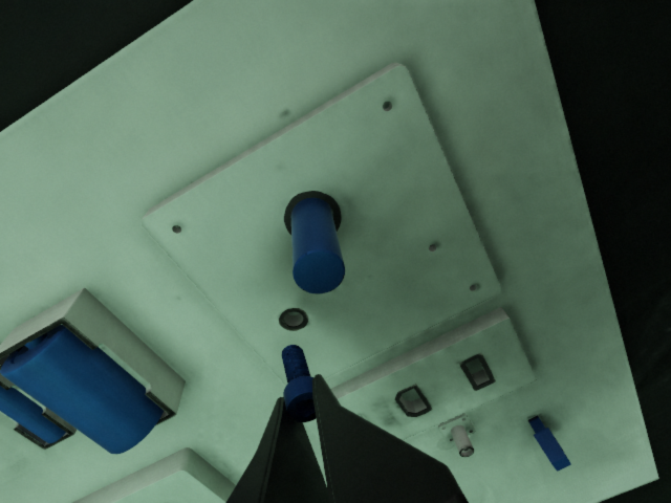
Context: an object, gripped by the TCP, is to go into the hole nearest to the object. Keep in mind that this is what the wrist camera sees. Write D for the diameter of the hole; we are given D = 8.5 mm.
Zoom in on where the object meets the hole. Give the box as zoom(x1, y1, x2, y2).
zoom(220, 240, 410, 430)
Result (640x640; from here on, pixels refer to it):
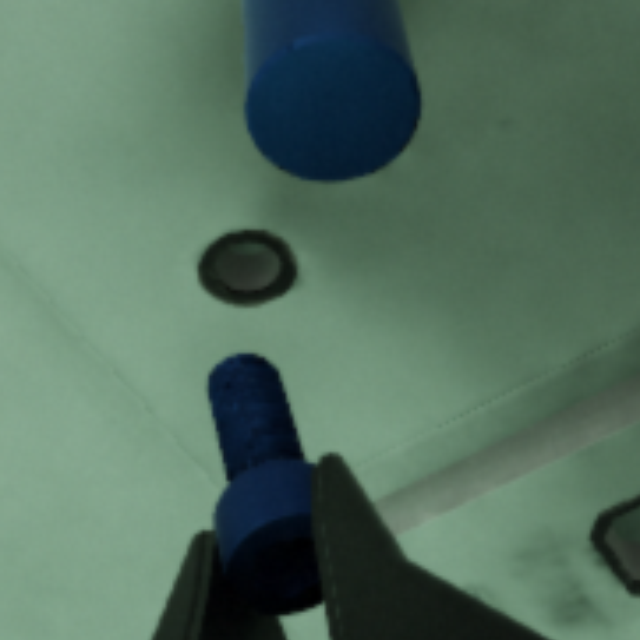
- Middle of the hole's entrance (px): [248, 268]
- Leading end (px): [243, 382]
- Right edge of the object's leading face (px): [280, 377]
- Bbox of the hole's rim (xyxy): [215, 242, 280, 294]
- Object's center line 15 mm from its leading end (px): [267, 473]
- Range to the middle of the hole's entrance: 19.2 cm
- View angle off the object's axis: 39°
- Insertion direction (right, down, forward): [-0.10, -0.48, 0.87]
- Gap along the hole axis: 29.2 mm
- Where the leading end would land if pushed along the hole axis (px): [239, 225]
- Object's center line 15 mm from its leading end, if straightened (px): [246, 483]
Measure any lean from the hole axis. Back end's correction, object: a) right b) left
b
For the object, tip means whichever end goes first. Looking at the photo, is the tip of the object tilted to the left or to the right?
To the left.
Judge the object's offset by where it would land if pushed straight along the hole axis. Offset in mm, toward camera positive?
7.0 mm
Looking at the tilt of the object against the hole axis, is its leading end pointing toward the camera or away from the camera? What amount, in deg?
4° away
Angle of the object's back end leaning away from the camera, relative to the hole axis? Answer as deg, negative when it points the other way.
-4
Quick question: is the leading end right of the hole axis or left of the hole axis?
Left
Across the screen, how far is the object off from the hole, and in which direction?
0.9 mm to the left
